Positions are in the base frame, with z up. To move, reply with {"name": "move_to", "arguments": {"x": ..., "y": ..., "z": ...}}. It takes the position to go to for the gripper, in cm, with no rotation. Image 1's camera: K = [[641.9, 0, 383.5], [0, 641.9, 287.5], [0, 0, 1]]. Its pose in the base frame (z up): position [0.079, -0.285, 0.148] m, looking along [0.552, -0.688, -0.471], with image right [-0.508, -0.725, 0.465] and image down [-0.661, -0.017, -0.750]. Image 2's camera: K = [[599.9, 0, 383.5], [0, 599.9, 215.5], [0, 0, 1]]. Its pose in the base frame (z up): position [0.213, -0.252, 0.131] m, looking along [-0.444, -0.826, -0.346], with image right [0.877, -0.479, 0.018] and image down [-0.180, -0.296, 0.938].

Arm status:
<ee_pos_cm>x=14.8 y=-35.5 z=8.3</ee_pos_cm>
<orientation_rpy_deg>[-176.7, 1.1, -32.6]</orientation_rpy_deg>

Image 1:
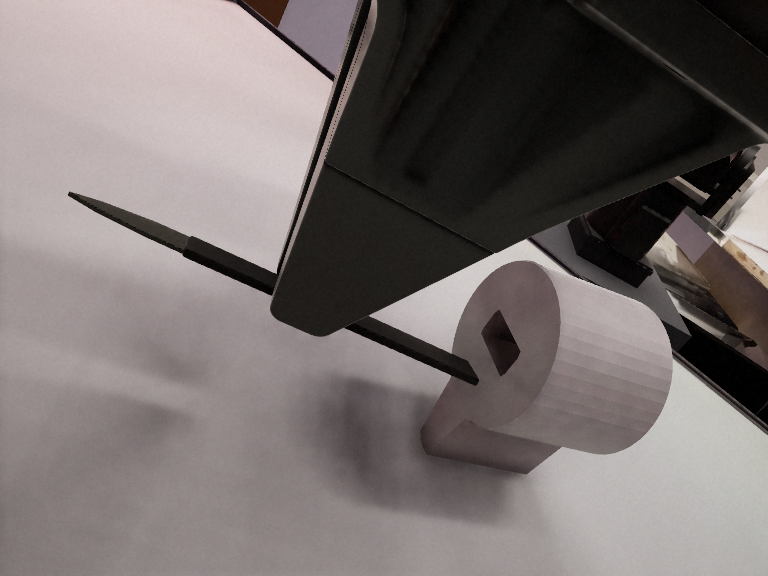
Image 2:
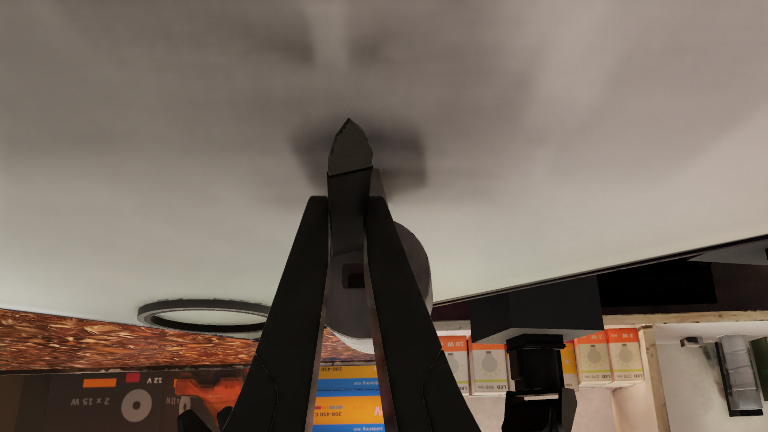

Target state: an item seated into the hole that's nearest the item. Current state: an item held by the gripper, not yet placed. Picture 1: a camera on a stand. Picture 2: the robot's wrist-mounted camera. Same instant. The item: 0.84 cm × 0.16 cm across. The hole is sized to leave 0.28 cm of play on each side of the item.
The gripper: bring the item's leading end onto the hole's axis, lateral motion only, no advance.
{"name": "move_to", "arguments": {"x": 15.3, "y": -35.7, "z": 8.9}}
